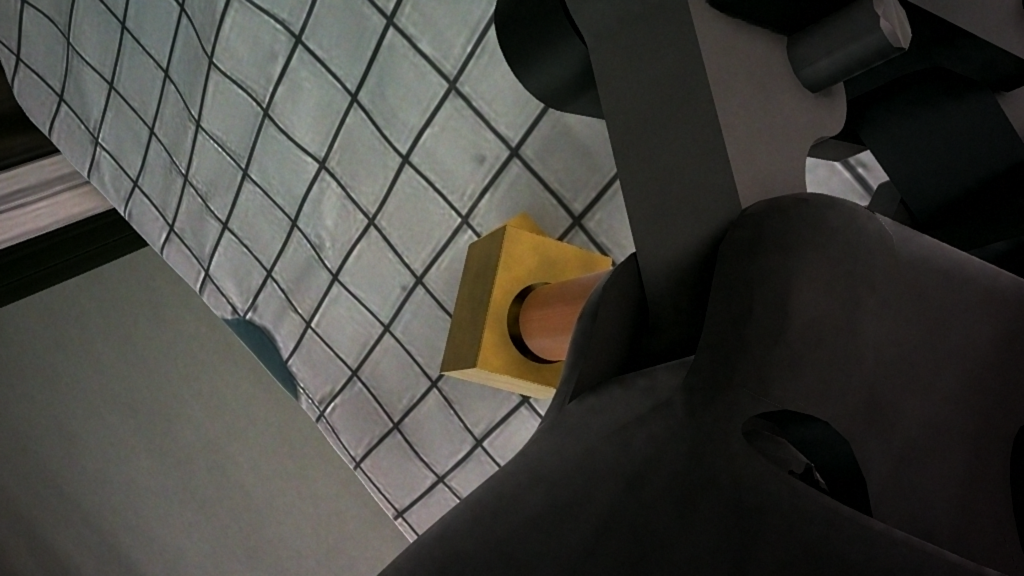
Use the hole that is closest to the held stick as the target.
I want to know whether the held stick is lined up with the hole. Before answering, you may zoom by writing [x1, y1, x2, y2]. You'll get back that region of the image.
[490, 270, 630, 410]
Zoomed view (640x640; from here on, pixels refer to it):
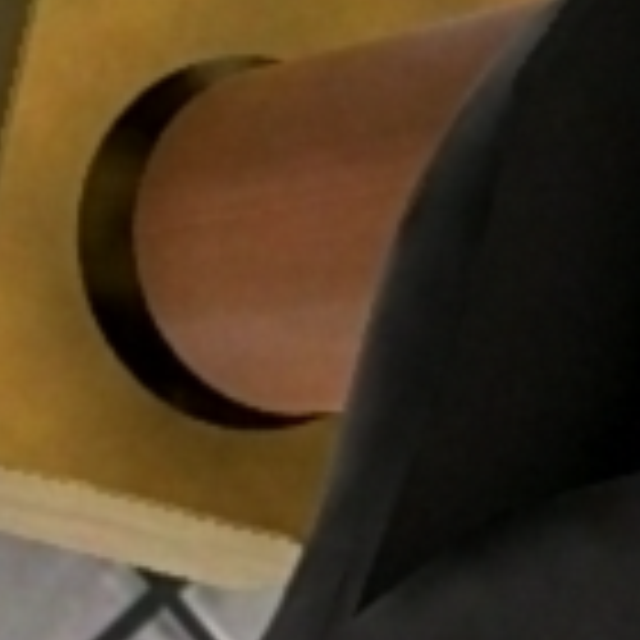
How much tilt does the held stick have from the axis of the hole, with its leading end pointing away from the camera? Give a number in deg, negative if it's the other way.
-2
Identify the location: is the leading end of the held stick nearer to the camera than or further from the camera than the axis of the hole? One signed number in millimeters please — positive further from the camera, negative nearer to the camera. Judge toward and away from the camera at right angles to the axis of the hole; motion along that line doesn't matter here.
1.5
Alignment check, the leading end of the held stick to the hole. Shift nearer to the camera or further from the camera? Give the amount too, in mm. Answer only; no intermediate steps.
Nearer, 1.5 mm
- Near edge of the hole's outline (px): x=81, y=281
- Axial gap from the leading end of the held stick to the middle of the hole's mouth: 3.2 mm
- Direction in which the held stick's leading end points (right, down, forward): [-0.41, 0.11, 0.90]
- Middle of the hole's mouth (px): x=252, y=242
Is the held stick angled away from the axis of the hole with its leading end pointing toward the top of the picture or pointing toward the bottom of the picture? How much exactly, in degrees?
Up, 2°
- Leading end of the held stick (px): x=288, y=239
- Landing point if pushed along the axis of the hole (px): x=271, y=243
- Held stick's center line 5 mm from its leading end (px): x=319, y=234
